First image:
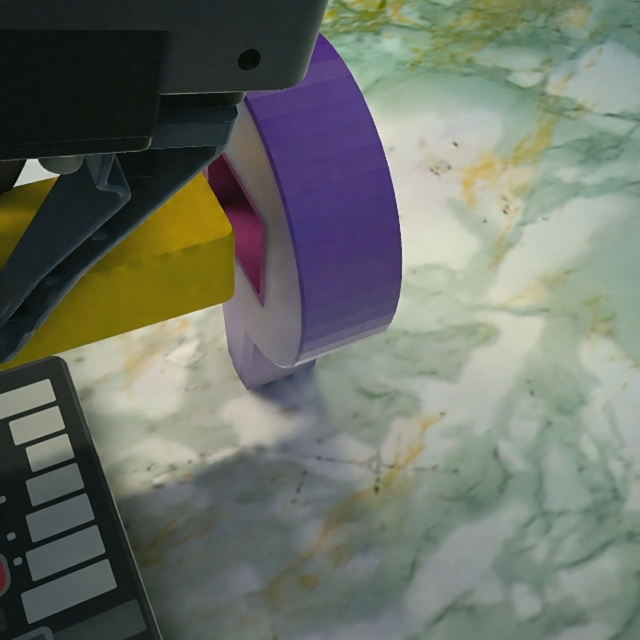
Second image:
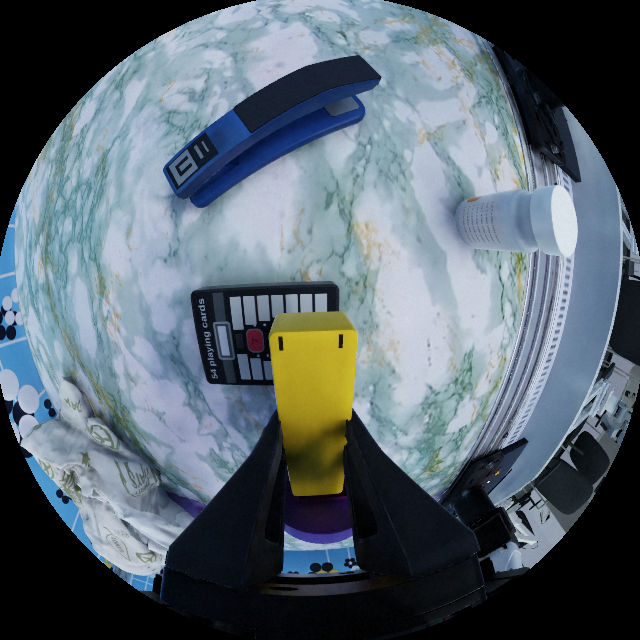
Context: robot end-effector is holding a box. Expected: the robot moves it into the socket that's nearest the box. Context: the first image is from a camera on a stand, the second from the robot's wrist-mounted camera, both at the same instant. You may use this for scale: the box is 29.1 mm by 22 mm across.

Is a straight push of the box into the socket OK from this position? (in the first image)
No. Shift the box 4.7 mm further from the camera. Then slide it straight in.
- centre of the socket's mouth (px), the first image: [232, 212]
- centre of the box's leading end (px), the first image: [213, 222]
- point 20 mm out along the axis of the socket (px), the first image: [148, 236]
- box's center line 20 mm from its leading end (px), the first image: [125, 246]
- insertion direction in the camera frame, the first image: [0.90, -0.31, 0.31]
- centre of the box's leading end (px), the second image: [316, 481]
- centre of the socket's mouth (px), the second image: [322, 482]
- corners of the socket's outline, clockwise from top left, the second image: [297, 468], [344, 465], [350, 495], [297, 499]
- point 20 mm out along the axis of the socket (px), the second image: [322, 465]
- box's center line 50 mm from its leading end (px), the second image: [314, 428]
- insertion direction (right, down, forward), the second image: [0.01, 0.96, 0.30]
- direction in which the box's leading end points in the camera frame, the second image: [0.01, 0.95, 0.31]
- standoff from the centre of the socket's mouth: 6.1 mm
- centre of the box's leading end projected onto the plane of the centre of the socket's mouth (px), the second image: [316, 486]
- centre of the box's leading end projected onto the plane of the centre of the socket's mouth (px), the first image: [239, 215]
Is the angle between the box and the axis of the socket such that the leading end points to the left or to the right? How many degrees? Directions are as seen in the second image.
0°
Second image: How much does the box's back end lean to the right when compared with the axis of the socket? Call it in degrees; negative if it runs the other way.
0
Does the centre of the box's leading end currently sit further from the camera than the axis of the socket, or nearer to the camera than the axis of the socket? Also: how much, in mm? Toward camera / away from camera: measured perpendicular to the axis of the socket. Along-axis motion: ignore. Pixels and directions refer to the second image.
nearer, 3.1 mm
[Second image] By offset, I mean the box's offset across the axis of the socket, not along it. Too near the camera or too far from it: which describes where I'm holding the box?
Too near the camera.
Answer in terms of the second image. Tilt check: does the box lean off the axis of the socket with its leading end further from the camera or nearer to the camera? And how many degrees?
further, 1°
